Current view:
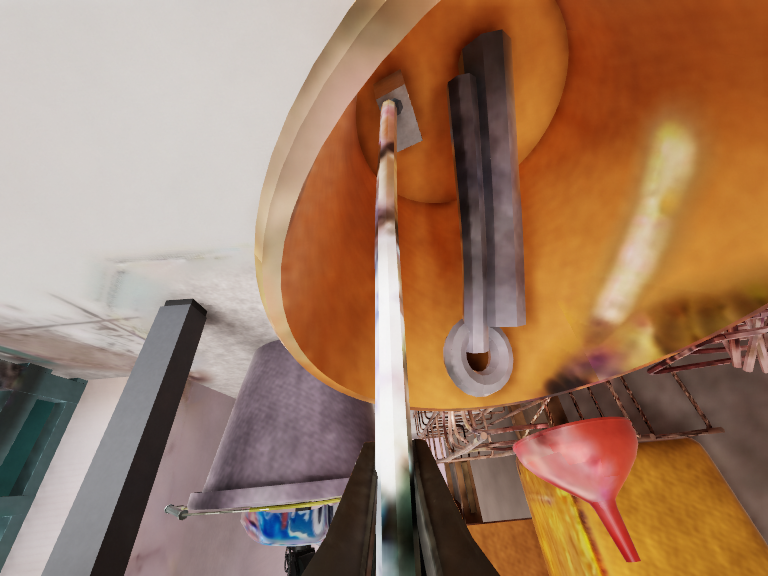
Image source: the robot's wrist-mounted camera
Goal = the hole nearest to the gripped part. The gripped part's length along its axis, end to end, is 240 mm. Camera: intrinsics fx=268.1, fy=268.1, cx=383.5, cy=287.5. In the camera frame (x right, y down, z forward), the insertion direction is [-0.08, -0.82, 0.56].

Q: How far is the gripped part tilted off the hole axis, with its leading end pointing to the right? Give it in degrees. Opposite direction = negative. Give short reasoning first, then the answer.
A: Leading end at [388, 108]
50 mm back along its center line: [389, 151]
If it were straight, that would be at [397, 148]
The difference has a component of 7.8 px to the left
At about 1.8 px/mm, that's 7.8 / 1.8 = 4.3 mm
Its rear end leans asin(4.3 / 50) = 5° that way, so its leading end points to the right
=> +5

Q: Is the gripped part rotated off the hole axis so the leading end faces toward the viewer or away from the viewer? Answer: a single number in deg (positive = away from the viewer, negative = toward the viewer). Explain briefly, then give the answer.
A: If it were straight, the gripped part would be seen about 23° from end-on
It's seen about 24° from end-on
Its rear end leans 24 - 23 = 1° away from the viewer, so its leading end points toward the viewer
=> -1

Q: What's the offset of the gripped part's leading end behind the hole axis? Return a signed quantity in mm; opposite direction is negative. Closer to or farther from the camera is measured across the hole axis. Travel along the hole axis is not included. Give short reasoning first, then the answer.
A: Leading end at [388, 108], hole at [394, 107]
Gap along the axis ≈ 1.3 mm
Pushed straight in, it lands at [388, 107]
Its miss has a component of 2.1 px toward the viewer
Scale that way ≈ 1.64 px/mm
Offset = 2.1 / 1.64 = 1.3 mm
=> -1.3

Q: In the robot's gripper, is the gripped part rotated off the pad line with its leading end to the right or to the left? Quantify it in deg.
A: 1° left
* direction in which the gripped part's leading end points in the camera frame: [0.00, -0.85, 0.53]
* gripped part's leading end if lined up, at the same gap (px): [394, 108]
